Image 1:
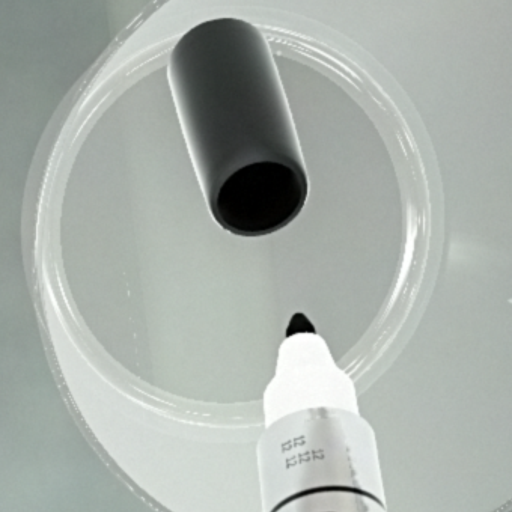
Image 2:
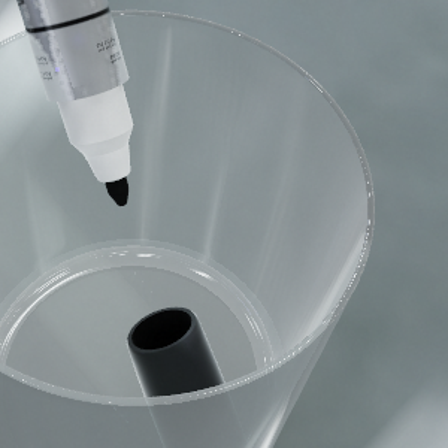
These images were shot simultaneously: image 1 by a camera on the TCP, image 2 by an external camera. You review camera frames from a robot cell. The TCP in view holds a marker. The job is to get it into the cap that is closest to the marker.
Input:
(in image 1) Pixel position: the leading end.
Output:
(298, 315)

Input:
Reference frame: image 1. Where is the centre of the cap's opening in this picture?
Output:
(259, 197)

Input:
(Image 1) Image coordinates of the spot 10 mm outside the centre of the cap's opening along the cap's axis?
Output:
(271, 237)

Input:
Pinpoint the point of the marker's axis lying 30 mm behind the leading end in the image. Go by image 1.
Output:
(320, 479)

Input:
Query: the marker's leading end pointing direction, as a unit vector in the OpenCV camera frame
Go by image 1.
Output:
[-0.01, -0.81, 0.58]

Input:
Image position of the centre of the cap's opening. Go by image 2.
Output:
(161, 329)

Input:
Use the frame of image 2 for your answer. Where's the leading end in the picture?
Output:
(123, 205)

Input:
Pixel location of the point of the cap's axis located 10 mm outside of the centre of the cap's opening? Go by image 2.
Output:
(146, 291)

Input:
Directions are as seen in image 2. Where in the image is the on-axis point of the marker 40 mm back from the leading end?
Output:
(64, 5)

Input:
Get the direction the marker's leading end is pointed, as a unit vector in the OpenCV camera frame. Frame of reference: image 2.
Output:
[0.22, 0.92, 0.31]

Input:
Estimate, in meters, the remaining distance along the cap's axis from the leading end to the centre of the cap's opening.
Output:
0.0315 m

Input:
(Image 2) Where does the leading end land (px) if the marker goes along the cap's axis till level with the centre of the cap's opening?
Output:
(171, 333)

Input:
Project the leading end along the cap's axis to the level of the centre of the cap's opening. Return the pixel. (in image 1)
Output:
(256, 180)

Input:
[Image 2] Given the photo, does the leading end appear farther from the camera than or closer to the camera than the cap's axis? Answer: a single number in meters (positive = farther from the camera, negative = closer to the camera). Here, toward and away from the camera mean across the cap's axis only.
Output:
-0.0029

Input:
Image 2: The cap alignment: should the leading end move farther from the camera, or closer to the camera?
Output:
Farther

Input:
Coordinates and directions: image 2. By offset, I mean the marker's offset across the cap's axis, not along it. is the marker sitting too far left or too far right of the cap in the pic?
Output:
too far right

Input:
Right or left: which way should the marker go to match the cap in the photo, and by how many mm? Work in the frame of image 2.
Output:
Left, 1.7 mm

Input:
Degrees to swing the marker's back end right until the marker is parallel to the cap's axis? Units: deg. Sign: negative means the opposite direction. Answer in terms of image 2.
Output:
-4.2

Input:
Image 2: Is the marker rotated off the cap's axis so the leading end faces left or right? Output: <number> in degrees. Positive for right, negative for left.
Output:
-4.2

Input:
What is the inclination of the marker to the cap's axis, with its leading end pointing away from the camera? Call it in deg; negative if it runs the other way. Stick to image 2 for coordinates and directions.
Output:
-5.6

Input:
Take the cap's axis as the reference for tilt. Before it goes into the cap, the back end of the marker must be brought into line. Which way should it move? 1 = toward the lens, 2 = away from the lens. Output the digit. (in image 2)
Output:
1

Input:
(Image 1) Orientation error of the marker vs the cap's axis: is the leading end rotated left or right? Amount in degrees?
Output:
Right, 6.7°
